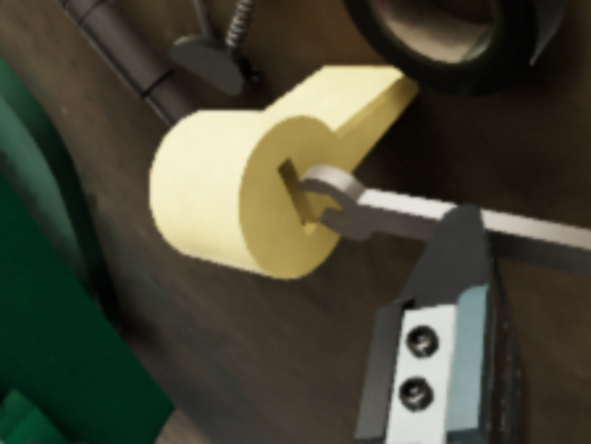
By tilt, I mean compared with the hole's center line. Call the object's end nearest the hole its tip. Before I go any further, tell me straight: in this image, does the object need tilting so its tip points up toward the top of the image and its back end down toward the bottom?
No
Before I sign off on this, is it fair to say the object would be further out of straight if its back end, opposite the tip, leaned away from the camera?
No
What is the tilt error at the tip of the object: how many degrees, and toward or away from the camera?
3° away from the camera
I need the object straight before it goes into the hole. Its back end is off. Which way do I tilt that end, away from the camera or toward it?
Away from the camera.
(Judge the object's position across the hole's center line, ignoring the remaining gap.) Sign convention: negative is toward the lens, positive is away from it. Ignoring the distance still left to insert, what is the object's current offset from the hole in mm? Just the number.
-2.1
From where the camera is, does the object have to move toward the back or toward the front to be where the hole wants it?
back
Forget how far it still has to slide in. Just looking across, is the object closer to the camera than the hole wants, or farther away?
closer
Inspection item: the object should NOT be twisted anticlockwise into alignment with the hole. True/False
True
